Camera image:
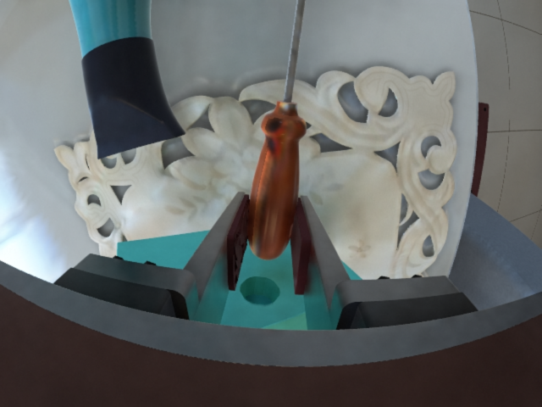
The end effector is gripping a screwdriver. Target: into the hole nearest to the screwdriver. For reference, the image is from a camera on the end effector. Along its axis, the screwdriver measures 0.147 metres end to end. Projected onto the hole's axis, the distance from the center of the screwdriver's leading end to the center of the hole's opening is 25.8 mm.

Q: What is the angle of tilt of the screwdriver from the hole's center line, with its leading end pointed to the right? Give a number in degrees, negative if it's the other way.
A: 0.7

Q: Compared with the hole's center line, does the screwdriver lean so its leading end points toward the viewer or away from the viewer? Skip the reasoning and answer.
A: away

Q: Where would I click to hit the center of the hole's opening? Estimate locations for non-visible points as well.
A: (260, 289)

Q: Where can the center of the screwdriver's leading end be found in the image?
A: (266, 253)

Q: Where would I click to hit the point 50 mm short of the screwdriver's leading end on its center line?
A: (280, 153)

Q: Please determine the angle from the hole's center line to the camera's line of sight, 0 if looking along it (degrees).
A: 44.1°

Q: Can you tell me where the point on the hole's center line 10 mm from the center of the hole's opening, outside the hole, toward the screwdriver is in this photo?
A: (262, 276)

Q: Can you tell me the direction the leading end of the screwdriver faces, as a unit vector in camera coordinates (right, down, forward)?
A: [-0.12, 0.86, 0.50]

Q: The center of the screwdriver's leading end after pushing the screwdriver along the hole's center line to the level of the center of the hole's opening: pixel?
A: (260, 289)
